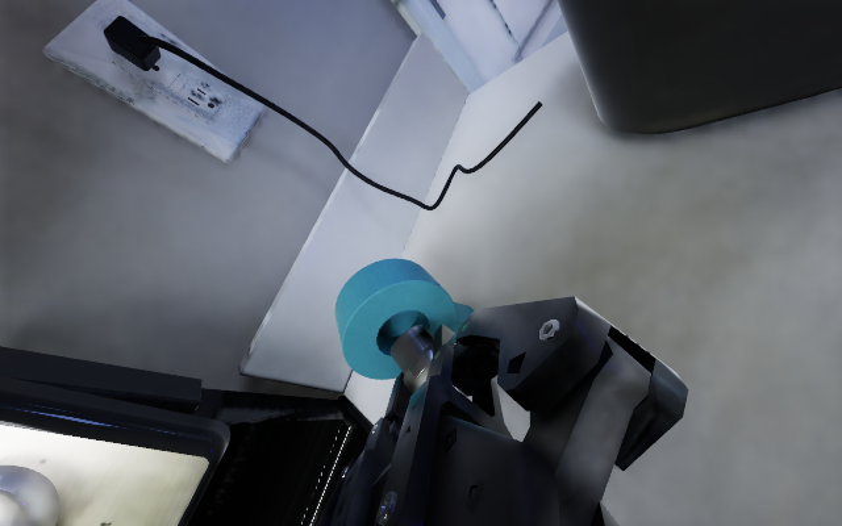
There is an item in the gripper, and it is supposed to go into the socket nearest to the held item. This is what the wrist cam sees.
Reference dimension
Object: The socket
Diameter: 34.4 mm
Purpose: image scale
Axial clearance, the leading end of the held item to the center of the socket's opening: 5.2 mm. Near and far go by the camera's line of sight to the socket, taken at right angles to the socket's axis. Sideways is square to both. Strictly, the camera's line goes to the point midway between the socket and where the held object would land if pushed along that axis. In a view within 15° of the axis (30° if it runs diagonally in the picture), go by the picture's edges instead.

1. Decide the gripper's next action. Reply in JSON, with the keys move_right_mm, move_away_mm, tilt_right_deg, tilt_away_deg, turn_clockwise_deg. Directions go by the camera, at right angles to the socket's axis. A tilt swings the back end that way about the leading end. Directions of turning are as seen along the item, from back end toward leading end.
{"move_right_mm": 0.1, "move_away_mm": -0.1, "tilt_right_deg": -10, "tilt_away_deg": -22, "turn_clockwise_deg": 0}

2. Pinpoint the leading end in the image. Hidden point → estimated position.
(407, 339)

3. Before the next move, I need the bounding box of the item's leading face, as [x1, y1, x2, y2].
[389, 323, 423, 355]

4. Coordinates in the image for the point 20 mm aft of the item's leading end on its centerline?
(428, 366)

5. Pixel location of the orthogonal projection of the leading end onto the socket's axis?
(407, 339)
